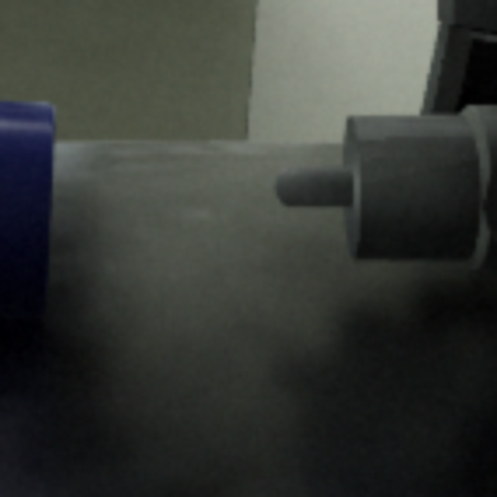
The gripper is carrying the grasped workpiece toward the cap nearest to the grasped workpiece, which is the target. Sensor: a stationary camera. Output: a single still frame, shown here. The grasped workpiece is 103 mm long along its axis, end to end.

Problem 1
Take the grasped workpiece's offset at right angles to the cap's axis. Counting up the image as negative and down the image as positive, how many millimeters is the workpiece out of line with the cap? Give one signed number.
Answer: -3 mm

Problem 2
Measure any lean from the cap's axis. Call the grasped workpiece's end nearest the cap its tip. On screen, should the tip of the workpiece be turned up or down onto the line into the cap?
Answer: up

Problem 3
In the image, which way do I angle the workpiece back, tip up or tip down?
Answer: Tip up

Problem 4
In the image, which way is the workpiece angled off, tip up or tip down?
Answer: Tip down

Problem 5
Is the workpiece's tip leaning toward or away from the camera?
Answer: It's leaning away from the camera.

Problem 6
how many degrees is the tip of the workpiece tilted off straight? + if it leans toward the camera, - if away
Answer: -11°
